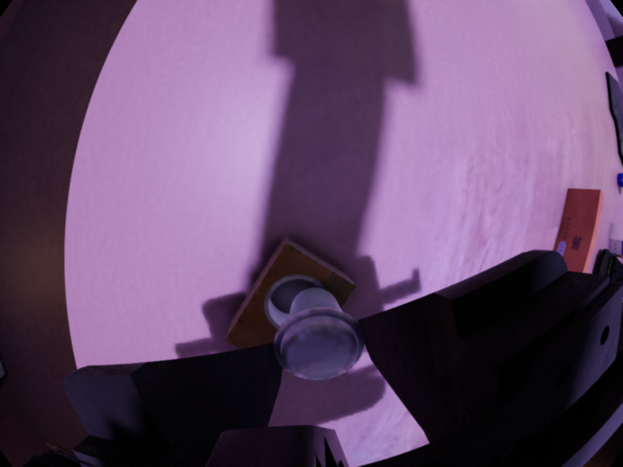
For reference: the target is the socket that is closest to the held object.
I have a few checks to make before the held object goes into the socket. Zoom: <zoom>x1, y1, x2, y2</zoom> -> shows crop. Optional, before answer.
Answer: <zoom>230, 230, 380, 380</zoom>
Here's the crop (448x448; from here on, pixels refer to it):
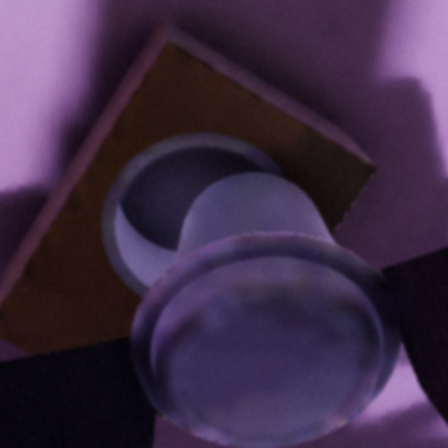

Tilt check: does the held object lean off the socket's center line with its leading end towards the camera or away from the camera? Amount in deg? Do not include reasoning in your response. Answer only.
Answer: Towards, 3°

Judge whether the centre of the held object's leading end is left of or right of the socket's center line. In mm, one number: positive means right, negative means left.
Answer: 8.7

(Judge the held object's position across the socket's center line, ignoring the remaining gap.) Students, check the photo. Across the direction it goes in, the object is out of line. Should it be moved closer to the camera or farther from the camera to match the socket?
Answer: Closer

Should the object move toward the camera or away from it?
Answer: toward

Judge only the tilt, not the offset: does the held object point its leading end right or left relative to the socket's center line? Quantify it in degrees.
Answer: Right, 6°

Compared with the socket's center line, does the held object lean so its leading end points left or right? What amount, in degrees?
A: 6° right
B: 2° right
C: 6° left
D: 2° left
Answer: A

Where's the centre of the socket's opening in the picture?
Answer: (200, 226)

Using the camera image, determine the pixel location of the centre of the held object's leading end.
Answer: (251, 230)

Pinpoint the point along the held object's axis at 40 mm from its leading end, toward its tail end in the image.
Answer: (269, 367)

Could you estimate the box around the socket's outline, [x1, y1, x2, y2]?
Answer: [114, 145, 285, 301]

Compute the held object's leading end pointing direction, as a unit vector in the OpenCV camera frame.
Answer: [-0.05, -0.22, 0.98]

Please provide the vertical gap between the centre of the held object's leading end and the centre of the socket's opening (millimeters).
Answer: 1.5 mm

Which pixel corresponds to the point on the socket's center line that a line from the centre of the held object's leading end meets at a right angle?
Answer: (201, 230)

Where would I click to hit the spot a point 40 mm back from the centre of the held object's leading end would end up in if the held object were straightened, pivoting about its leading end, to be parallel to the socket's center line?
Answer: (295, 345)

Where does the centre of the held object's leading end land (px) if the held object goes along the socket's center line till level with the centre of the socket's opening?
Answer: (250, 227)
